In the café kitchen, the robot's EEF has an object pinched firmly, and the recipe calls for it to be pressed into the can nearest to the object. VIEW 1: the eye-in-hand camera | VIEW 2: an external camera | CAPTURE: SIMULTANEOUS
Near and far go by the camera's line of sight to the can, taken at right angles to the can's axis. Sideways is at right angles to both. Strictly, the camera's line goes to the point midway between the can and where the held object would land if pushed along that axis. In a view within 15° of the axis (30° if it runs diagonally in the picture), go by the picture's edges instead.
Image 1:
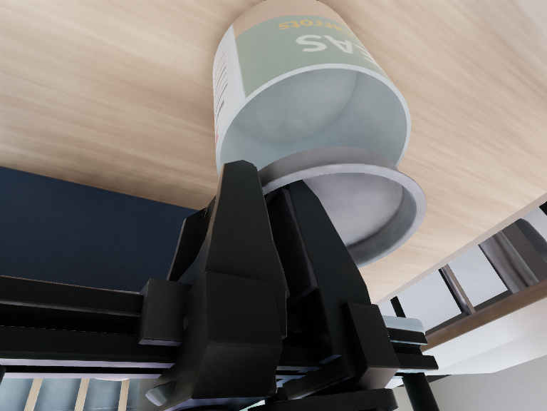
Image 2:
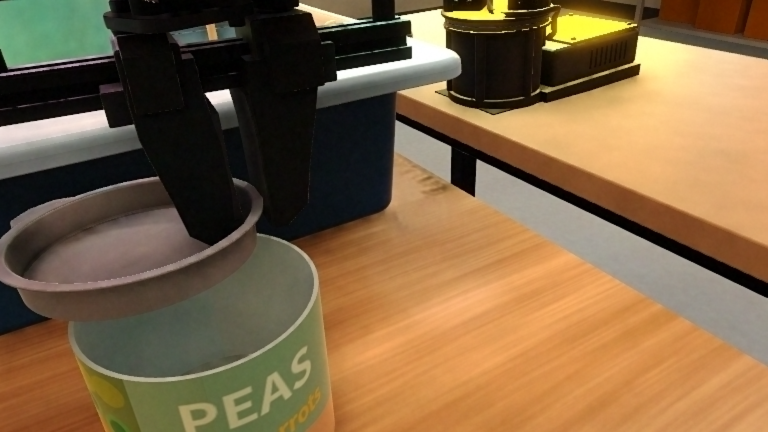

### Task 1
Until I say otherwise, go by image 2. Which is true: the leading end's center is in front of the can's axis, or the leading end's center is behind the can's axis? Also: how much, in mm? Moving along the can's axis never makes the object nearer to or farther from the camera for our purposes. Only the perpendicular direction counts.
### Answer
behind, 13.3 mm
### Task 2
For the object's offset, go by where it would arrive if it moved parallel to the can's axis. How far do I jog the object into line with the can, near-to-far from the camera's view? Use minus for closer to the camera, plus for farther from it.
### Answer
-13.3 mm
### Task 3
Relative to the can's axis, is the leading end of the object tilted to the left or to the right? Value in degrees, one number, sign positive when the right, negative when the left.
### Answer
0
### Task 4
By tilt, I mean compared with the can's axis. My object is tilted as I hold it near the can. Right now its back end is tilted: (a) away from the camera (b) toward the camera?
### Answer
a
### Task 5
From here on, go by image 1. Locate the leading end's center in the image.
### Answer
(317, 210)
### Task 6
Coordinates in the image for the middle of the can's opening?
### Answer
(314, 160)
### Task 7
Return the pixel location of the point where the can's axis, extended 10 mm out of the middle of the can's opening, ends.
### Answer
(321, 181)
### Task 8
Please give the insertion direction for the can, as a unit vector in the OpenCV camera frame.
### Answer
[-0.14, -0.75, 0.65]
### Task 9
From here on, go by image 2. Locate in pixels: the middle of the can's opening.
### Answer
(198, 293)
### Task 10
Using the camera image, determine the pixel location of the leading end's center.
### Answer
(145, 255)
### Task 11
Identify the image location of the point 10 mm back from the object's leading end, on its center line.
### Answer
(136, 222)
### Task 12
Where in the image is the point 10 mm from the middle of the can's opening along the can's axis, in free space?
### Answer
(191, 261)
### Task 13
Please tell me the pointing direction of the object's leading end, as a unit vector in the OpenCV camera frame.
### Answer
[0.08, 0.90, 0.43]
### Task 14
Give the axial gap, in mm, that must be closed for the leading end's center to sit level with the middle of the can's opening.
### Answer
7.5 mm
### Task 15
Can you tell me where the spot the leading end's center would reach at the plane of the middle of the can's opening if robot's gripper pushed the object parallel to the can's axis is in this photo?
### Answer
(152, 278)
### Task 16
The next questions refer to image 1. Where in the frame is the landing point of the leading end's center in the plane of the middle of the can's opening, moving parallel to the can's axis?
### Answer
(312, 194)
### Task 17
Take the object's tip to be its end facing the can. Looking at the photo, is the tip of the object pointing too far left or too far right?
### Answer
It's pointing too far right.
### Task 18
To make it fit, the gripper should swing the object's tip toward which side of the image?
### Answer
Left
